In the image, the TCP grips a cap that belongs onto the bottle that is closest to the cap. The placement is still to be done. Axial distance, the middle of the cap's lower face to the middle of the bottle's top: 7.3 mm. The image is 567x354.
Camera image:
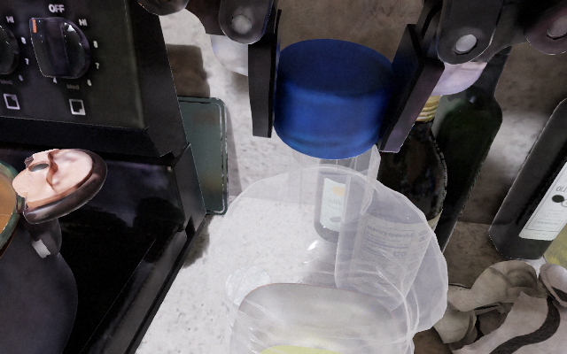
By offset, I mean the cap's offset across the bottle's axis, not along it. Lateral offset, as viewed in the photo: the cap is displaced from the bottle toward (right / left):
Left

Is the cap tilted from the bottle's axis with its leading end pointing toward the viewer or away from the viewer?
away

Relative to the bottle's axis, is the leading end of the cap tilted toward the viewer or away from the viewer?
away

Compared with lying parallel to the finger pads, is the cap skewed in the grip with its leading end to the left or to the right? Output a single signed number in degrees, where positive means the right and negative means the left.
0

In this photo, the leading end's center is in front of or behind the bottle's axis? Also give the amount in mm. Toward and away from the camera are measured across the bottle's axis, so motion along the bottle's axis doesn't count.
behind, 6.6 mm

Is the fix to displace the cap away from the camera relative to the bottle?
No

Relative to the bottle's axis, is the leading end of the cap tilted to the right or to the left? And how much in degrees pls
left, 5°

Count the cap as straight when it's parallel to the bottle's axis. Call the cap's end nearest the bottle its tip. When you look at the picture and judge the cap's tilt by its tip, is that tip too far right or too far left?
The tip is too far left.

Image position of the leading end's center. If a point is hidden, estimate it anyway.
(325, 125)

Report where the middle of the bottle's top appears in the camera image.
(333, 150)

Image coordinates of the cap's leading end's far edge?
(328, 97)

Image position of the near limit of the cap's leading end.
(320, 160)

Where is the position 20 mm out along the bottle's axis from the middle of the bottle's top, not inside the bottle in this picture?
(338, 102)

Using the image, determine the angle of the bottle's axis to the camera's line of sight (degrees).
59°

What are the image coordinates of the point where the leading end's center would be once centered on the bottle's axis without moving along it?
(335, 134)

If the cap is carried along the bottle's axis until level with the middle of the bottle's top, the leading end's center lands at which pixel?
(323, 141)
